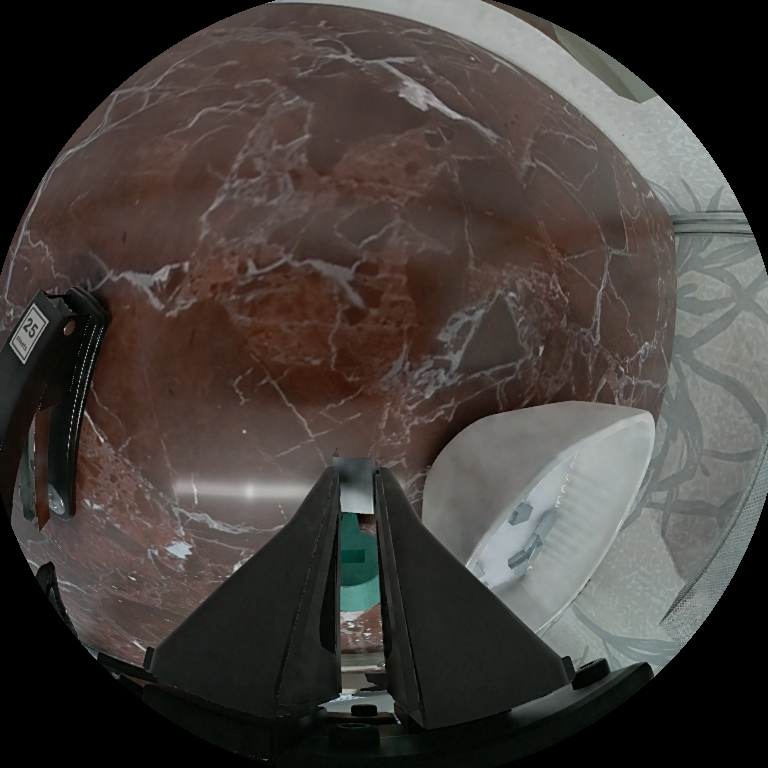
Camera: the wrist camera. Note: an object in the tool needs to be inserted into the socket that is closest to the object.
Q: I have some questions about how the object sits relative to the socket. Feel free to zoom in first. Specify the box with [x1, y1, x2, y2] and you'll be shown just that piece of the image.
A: [230, 410, 430, 610]
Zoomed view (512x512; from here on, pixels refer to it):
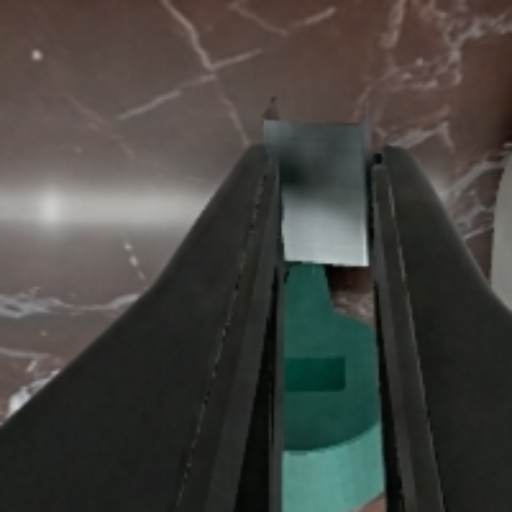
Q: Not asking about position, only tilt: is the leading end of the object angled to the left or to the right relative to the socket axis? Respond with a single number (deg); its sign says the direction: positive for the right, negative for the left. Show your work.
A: Leading end at (328, 249)
20 mm back along its center line: (317, 131)
If it were straight, that would be at (316, 131)
The difference has a component of 1.6 px to the right
At about 7.81 px/mm, that's 1.6 / 7.81 = 0.2 mm
Its tail end leans asin(0.2 / 20) = 1° that way, so its leading end points to the left
Final answer: -1
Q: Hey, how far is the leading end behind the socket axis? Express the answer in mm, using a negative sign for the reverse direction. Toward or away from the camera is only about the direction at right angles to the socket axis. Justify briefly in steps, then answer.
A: Leading end at (328, 249), socket at (302, 374)
Gap along the axis ≈ 34.1 mm
Pushed straight in, it lands at (345, 392)
Its miss has a component of 23.2 px toward the viewer
Scale that way ≈ 4.28 px/mm
Offset = 23.2 / 4.28 = 5.4 mm
Final answer: -5.4
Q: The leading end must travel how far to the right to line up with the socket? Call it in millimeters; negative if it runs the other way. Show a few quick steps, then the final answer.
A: Leading end at (328, 249), socket at (302, 374)
Gap along the axis ≈ 34.1 mm
Pushed straight in, it lands at (345, 392)
Its miss has a component of 39.8 px to the right
Scale that way ≈ 5.81 px/mm
Offset = 39.8 / 5.81 = 6.9 mm
Final answer: -6.9
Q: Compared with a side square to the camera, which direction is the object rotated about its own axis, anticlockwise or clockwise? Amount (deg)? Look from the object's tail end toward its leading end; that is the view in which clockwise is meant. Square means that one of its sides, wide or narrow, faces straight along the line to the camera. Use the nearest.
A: clockwise, 14°
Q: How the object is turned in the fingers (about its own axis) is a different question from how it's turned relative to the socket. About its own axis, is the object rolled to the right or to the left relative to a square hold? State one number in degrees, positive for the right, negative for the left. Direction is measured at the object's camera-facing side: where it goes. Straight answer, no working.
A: -10
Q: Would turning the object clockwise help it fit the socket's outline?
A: No.
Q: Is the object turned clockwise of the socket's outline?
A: Yes.
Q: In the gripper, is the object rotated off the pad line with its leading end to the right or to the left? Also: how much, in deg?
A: right, 2°
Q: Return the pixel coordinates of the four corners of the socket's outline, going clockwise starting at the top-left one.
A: (261, 358), (344, 356), (345, 390), (258, 392)
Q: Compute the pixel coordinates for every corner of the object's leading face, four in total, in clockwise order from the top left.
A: (288, 232), (376, 238), (370, 266), (278, 259)
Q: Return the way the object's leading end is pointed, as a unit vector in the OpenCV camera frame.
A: [0.02, 0.96, 0.26]
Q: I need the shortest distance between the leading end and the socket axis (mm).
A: 8.7 mm
